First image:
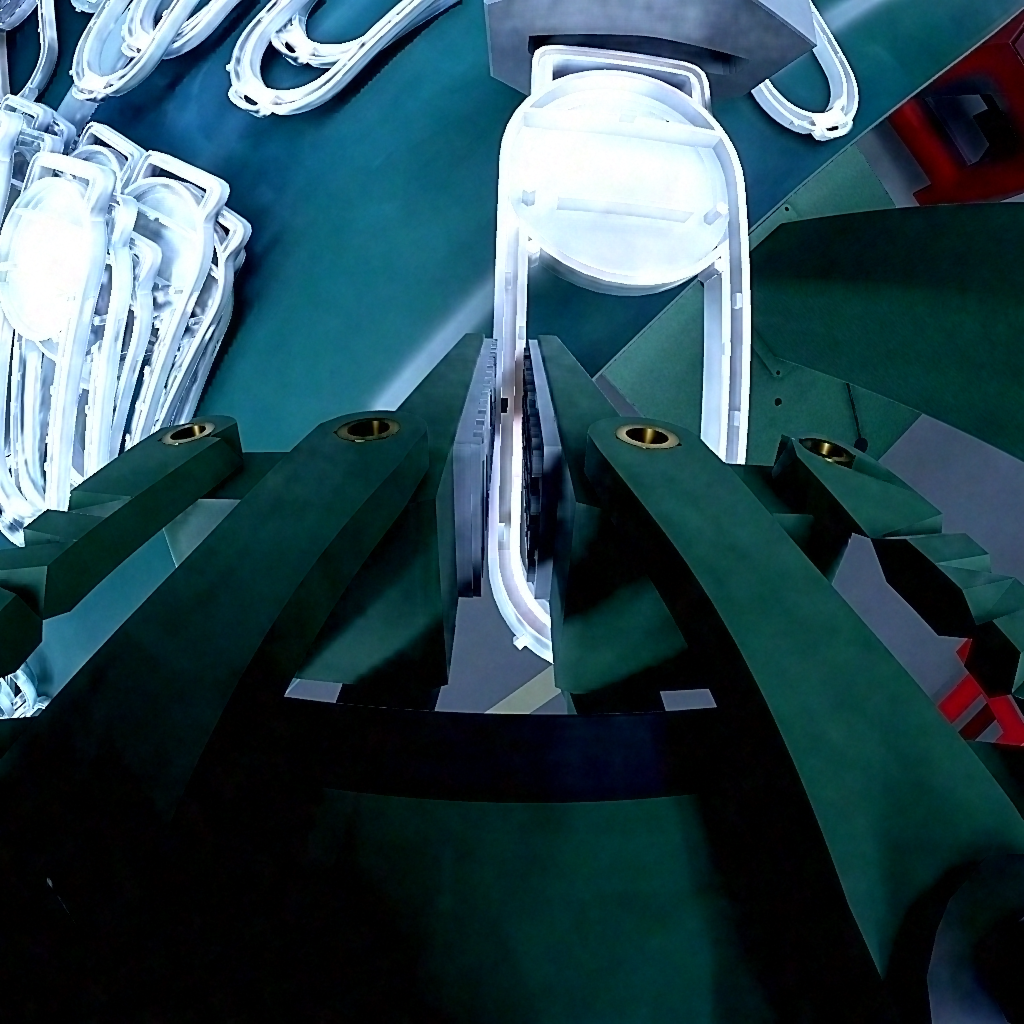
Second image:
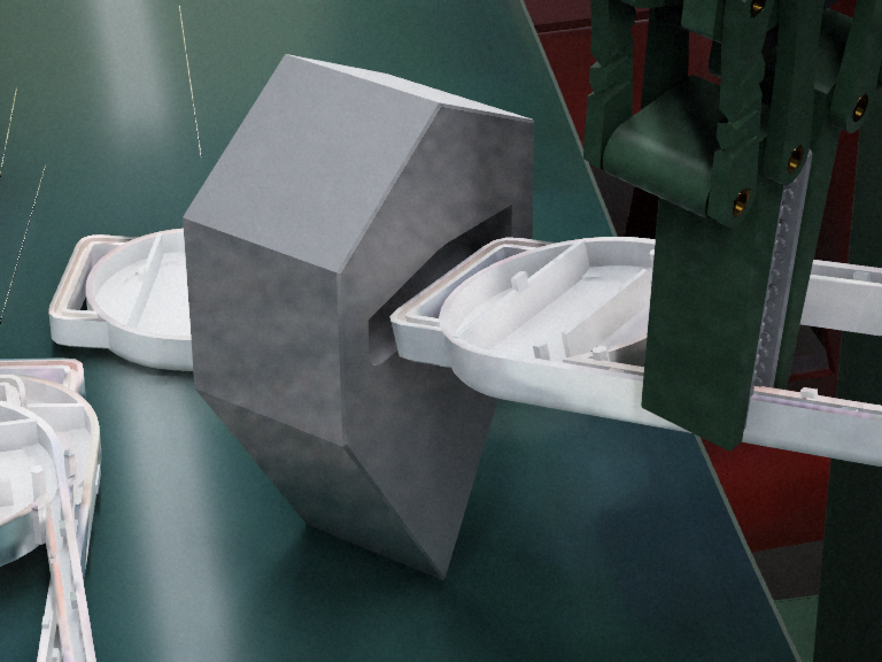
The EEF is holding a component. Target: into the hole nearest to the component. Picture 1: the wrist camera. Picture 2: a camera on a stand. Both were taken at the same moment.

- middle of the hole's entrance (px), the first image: (641, 50)
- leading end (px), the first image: (618, 61)
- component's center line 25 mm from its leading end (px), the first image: (622, 128)
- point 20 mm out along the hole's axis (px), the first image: (645, 107)
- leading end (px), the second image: (445, 296)
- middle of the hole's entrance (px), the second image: (442, 280)
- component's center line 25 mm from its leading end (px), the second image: (525, 308)
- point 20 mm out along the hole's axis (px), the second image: (510, 303)
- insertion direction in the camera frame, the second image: [-0.83, -0.30, 0.47]
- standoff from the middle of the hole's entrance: 6 mm
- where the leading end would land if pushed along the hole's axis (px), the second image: (426, 289)
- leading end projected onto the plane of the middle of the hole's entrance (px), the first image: (617, 46)

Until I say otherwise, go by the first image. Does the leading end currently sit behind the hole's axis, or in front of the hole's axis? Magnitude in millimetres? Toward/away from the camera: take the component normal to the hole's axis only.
3 mm in front

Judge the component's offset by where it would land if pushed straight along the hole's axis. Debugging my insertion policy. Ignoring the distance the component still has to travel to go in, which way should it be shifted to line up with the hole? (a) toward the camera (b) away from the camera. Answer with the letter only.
b

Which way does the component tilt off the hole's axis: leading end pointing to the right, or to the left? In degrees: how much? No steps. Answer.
0°

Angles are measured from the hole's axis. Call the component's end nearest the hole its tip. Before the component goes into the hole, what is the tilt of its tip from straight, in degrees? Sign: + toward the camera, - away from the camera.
-14°

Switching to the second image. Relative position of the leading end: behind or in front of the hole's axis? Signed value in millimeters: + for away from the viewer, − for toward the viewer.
-6

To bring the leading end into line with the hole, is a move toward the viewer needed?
no
